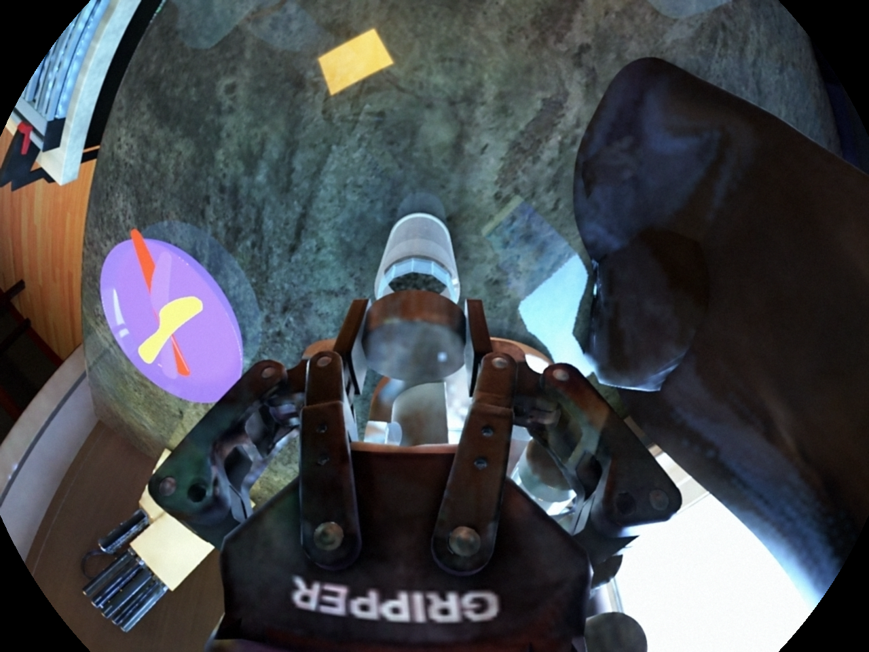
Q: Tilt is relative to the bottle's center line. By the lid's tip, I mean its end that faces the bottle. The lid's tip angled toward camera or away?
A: toward

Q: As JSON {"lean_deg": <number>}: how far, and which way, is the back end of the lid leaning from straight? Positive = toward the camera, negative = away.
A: {"lean_deg": -17}

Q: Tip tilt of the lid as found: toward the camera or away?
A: As found, the tip is tilted 17° toward the camera.
